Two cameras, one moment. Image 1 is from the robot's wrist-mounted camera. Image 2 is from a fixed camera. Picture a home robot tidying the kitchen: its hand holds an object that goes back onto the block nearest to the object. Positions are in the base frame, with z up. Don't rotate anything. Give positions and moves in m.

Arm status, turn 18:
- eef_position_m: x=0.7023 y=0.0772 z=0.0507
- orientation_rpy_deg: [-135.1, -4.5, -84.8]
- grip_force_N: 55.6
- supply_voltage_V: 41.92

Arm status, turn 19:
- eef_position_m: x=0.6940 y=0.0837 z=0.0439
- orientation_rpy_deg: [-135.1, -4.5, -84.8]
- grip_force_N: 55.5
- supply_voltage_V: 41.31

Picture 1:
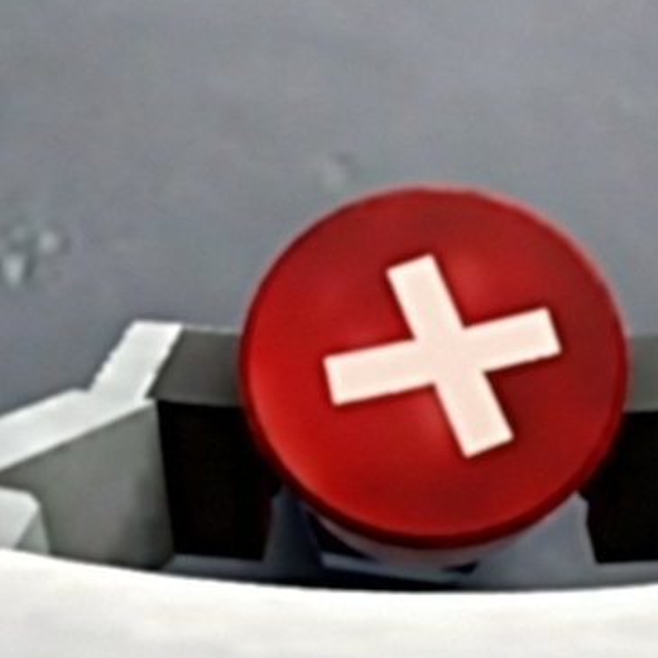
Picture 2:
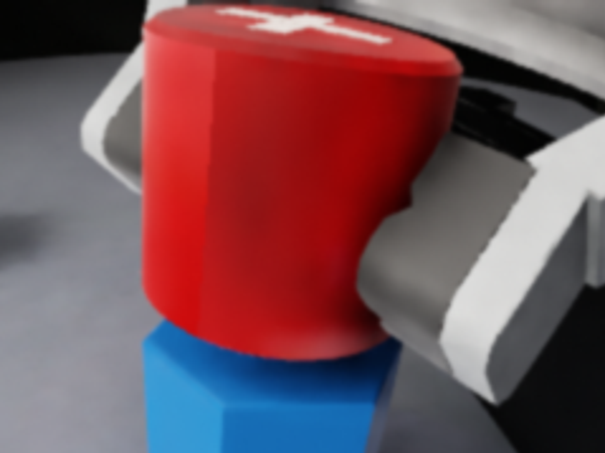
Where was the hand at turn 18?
x=0.7023 y=0.0772 z=0.0507
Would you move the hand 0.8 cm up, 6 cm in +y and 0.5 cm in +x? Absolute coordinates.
x=0.6990 y=0.1437 z=0.0519
